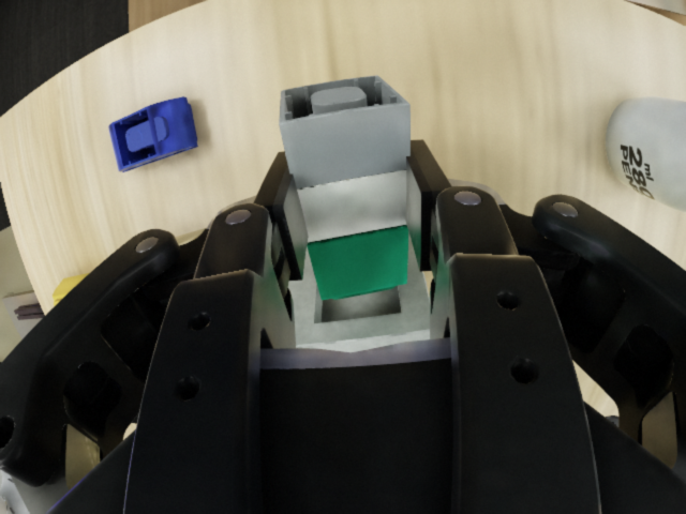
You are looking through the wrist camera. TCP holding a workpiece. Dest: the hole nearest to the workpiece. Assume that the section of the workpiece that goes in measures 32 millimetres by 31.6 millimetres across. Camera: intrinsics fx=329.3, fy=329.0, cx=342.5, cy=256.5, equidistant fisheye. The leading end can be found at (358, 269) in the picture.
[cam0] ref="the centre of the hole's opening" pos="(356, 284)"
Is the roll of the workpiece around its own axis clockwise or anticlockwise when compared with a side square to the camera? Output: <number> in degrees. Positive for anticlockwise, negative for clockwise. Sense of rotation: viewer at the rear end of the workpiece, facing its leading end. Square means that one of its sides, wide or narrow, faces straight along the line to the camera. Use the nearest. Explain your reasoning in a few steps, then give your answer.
Across its leading end, its midline runs from (325, 276) to (390, 263)
Square to the camera, that would run from (324, 273) to (391, 266)
So it's rolled about 6° anticlockwise
Final answer: 6
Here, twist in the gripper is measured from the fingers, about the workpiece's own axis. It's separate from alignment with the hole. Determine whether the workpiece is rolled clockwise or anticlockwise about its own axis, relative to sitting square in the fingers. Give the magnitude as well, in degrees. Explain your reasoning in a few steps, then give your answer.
Across its leading end, its midline runs from (325, 276) to (390, 263)
Square in the fingers, that would run from (324, 272) to (391, 267)
So it's rolled about 9° anticlockwise
Final answer: anticlockwise, 9 deg
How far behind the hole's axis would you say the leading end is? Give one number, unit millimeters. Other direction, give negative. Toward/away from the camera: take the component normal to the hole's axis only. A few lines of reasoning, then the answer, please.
Leading end at (358, 269), hole at (356, 284)
Gap along the axis ≈ 10.9 mm
Pushed straight in, it lands at (362, 287)
Its miss has a component of 3.7 px toward the viewer
Scale that way ≈ 1.77 px/mm
Offset = 3.7 / 1.77 = 2.1 mm
Final answer: -2.1
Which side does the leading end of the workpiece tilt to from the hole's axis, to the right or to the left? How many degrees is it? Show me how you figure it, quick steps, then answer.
Leading end at (358, 269)
50 mm back along its center line: (345, 157)
If it were straight, that would be at (329, 159)
The difference has a component of 14.9 px to the right
At about 3.29 px/mm, that's 14.9 / 3.29 = 4.5 mm
Its rear end leans asin(4.5 / 50) = 5° that way, so its leading end points to the left
Final answer: left, 5 deg
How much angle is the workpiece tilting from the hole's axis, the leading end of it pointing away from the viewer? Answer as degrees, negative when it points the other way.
1
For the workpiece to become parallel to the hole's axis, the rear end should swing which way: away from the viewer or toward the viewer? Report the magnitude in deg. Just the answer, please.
away, 1 deg
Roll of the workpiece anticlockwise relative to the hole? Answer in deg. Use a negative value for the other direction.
9
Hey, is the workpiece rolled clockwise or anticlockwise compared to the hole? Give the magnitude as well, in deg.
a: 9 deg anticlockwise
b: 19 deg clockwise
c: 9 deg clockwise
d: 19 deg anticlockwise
a
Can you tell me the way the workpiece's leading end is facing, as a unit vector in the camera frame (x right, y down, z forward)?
[0.11, 0.71, 0.70]
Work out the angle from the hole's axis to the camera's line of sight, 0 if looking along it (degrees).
41 deg
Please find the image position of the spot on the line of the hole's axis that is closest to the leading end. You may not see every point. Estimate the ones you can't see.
(351, 267)
